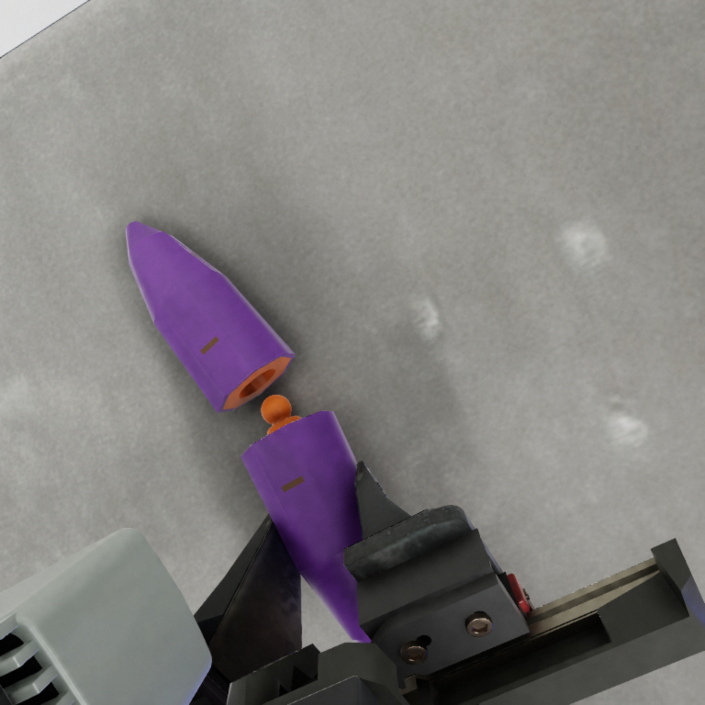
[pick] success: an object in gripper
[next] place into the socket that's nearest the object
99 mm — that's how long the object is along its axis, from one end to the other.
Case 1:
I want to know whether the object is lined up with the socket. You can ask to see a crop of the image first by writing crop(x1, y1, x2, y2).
crop(190, 330, 370, 510)
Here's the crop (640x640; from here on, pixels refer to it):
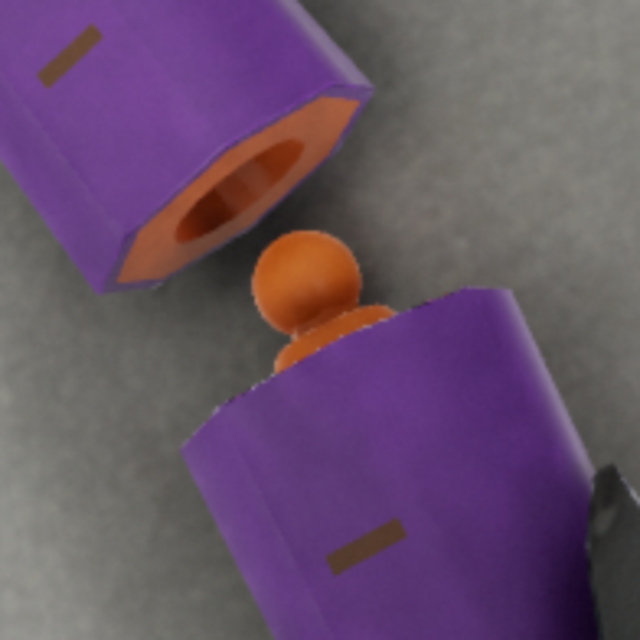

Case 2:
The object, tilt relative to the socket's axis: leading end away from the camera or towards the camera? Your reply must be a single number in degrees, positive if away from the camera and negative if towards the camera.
2

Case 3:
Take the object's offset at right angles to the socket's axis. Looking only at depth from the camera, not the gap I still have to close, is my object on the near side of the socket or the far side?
It's on the near side.

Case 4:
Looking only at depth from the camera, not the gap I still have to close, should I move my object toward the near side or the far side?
Toward the far side.

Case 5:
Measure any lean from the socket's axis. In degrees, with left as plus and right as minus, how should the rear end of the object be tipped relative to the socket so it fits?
-13°

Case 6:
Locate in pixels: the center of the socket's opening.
[239, 189]

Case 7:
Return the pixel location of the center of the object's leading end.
[284, 237]

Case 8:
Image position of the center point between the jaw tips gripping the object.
[482, 578]

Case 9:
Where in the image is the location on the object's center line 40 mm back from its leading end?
[456, 592]

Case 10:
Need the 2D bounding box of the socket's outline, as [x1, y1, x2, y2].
[176, 139, 301, 239]

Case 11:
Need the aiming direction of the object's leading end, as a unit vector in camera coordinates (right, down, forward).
[-0.46, -0.86, 0.22]

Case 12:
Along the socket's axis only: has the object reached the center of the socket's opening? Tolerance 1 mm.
No

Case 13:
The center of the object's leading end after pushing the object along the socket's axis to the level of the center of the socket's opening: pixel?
[233, 174]
